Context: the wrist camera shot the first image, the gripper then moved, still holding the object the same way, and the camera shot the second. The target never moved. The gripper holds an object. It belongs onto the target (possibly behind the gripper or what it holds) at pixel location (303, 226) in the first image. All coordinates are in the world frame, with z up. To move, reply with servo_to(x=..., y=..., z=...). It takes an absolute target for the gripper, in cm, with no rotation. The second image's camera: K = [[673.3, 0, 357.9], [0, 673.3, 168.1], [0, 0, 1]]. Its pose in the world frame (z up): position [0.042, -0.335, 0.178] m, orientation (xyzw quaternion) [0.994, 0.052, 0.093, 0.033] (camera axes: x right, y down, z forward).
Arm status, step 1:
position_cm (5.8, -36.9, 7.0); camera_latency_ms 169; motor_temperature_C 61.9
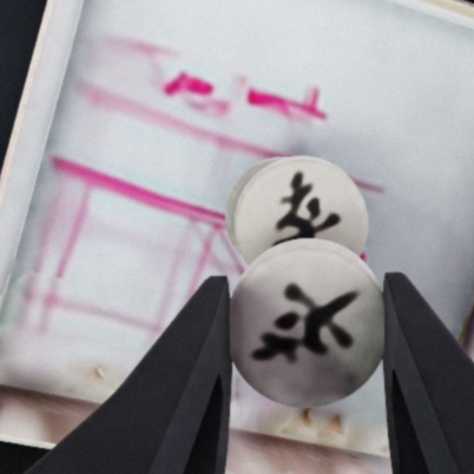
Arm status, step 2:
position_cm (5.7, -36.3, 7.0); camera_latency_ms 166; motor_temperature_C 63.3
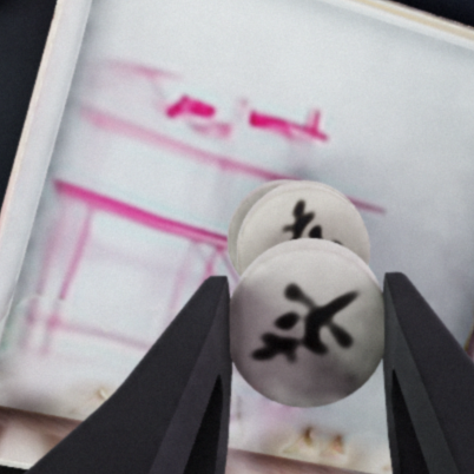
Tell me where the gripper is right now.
(5.7, -36.3, 7.0)
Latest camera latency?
166 ms
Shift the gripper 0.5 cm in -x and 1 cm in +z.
servo_to(x=5.2, y=-36.3, z=8.0)
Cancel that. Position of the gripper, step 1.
(5.8, -36.9, 7.0)
